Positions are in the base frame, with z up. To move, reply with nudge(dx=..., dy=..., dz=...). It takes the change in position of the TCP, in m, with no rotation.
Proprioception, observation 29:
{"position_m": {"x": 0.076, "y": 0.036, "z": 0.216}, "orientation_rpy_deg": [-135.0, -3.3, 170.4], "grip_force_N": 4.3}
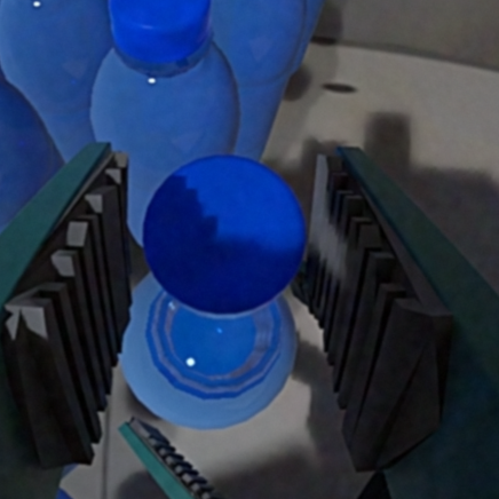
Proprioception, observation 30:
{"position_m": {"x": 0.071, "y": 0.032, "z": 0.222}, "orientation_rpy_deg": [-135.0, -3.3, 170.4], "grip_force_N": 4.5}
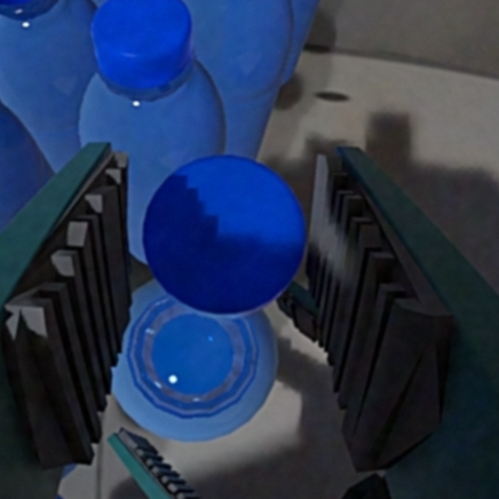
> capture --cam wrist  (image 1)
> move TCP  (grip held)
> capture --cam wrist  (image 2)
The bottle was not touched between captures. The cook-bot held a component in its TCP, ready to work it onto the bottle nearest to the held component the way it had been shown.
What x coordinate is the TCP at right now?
0.071
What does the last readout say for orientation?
[-135.0, -3.3, 170.4]
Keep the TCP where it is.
nudge(dx=0.000, dy=0.000, dz=0.000)
